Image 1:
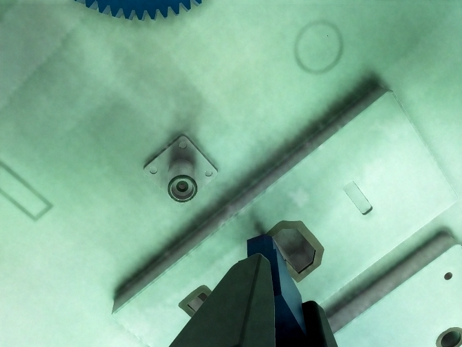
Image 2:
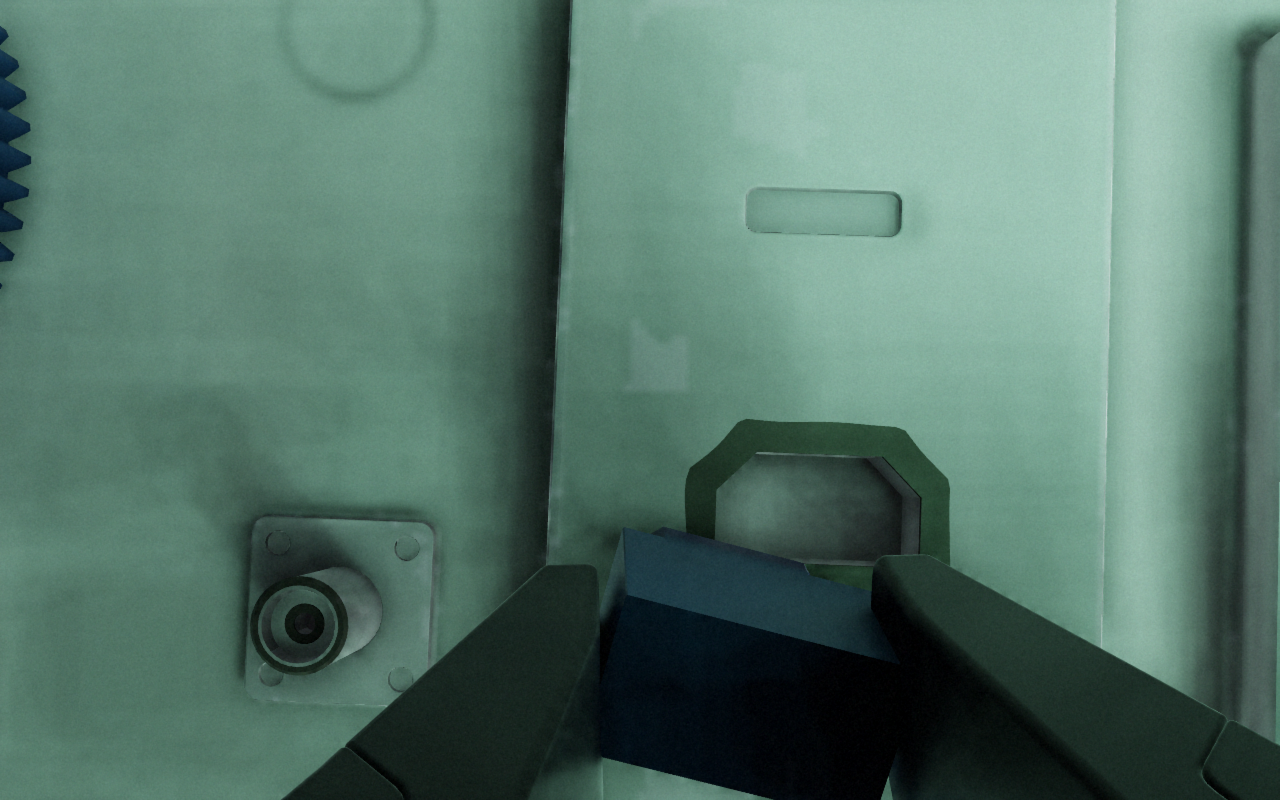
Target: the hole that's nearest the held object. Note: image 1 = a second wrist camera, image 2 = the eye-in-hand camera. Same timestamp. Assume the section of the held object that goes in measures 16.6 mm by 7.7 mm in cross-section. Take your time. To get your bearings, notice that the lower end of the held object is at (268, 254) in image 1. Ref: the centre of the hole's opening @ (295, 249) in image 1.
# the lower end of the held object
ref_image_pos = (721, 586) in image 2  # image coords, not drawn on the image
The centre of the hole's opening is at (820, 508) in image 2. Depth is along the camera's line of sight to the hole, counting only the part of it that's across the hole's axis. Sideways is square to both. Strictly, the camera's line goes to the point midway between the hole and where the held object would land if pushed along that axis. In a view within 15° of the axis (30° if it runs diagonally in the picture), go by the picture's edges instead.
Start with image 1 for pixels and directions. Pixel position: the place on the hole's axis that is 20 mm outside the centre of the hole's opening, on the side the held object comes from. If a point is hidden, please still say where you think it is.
(316, 284)

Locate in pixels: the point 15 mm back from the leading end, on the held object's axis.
(271, 290)

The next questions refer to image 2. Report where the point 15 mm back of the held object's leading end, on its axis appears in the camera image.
(736, 649)

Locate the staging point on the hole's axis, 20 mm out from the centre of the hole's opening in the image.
(845, 513)

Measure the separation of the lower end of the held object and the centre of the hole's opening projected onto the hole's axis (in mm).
5.6

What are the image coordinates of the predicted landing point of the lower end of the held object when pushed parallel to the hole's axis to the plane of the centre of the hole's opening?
(719, 582)

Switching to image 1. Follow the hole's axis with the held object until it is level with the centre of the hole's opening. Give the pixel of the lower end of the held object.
(264, 245)

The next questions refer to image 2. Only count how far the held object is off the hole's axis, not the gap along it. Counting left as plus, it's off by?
9.1 mm

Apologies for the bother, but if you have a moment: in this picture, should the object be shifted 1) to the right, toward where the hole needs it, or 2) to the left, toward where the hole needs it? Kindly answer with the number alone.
1

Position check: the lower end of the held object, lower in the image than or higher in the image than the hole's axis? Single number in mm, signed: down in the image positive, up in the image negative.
6.6

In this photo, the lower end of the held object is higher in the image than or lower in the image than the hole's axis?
Lower

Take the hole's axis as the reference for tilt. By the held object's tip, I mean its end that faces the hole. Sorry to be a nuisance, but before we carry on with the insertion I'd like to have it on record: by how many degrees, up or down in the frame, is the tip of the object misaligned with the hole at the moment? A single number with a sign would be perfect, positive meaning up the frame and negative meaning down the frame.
+15°

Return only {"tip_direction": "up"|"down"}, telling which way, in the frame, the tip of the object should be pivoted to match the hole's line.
{"tip_direction": "down"}

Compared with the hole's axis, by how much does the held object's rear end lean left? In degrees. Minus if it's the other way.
-3

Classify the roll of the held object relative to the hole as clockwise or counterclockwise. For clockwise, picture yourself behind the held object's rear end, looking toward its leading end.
Clockwise

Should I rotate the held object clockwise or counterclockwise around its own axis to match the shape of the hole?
Counterclockwise

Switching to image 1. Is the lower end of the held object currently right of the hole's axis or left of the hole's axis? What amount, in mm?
8.8 mm left
